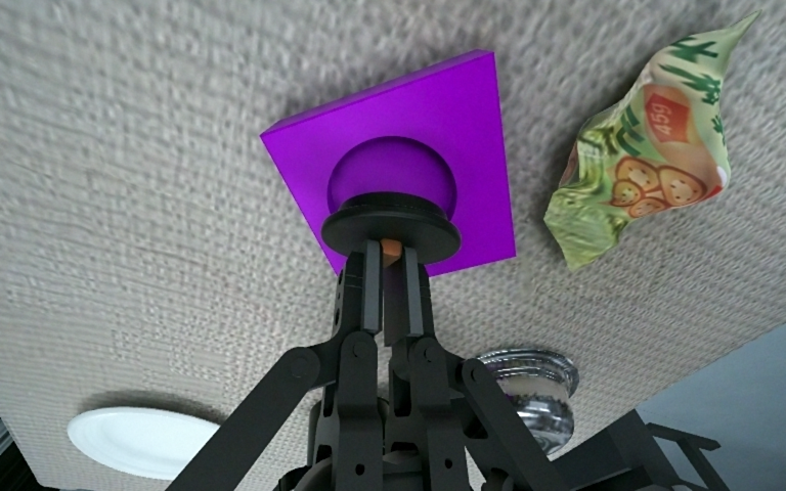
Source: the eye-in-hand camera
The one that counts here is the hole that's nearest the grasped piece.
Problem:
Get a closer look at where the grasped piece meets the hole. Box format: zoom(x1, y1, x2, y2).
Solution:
zoom(280, 40, 550, 310)
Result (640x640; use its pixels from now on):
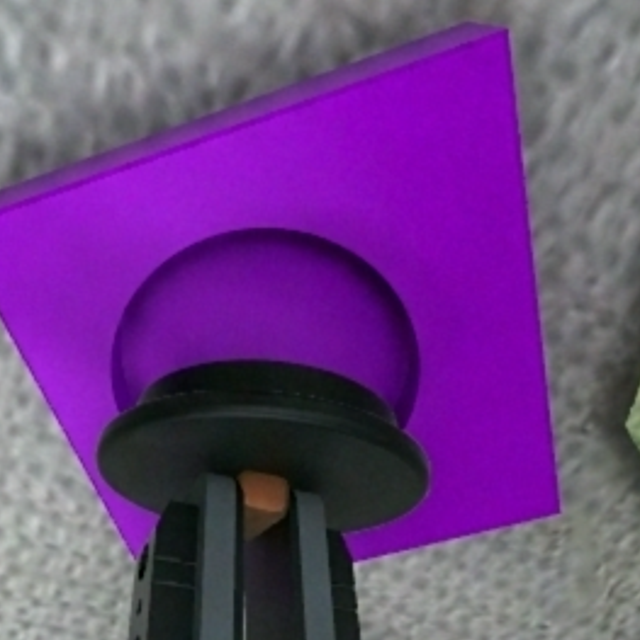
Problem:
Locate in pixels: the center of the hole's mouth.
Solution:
(265, 384)
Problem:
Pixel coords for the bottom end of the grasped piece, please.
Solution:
(266, 426)
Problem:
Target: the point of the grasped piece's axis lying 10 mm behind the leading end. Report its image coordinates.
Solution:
(262, 475)
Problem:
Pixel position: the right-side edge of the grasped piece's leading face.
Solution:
(395, 434)
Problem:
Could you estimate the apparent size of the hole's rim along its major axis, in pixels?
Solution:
309
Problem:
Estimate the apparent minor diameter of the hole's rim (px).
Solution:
279
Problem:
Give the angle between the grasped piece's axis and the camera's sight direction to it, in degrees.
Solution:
64.1
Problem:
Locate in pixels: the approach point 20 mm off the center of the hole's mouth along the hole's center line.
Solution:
(265, 434)
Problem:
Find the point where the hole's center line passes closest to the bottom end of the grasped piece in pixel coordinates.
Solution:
(265, 422)
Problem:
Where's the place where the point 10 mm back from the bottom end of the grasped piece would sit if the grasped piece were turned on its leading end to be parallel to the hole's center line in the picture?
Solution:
(266, 454)
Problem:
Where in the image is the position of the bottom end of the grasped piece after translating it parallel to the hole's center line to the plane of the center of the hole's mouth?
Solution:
(266, 388)
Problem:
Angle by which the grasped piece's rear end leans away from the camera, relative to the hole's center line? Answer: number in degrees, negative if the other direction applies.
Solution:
34.1
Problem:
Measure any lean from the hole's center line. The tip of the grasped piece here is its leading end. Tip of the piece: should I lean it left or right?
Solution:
Left.
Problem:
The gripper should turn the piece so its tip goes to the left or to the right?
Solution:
So the tip goes to the left.
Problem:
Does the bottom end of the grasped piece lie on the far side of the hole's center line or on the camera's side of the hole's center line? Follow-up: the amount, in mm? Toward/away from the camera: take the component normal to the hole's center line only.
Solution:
1 mm to the far side
